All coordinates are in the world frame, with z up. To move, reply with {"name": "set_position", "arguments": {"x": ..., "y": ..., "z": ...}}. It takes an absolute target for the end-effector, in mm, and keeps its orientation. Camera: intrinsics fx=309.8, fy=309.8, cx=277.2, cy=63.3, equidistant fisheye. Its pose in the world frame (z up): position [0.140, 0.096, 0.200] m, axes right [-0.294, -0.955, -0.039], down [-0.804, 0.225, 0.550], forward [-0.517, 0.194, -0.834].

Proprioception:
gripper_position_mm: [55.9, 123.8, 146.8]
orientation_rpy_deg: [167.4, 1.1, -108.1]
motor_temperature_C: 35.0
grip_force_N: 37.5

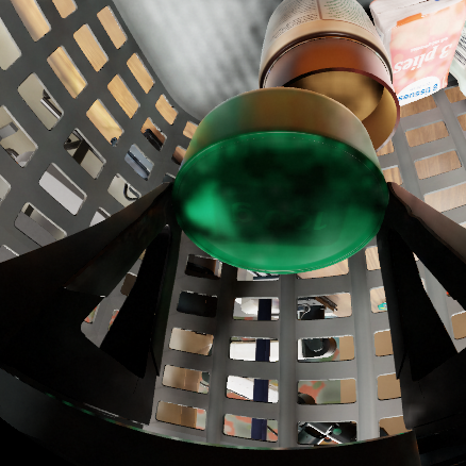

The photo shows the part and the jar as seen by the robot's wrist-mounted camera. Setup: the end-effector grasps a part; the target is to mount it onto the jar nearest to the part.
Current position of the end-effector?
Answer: [55.9, 123.8, 146.8]
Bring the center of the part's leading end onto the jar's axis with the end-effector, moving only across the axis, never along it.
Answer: {"name": "set_position", "arguments": {"x": 49.8, "y": 104.1, "z": 146.8}}
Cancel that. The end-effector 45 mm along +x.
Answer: {"name": "set_position", "arguments": {"x": 100.9, "y": 123.8, "z": 146.8}}
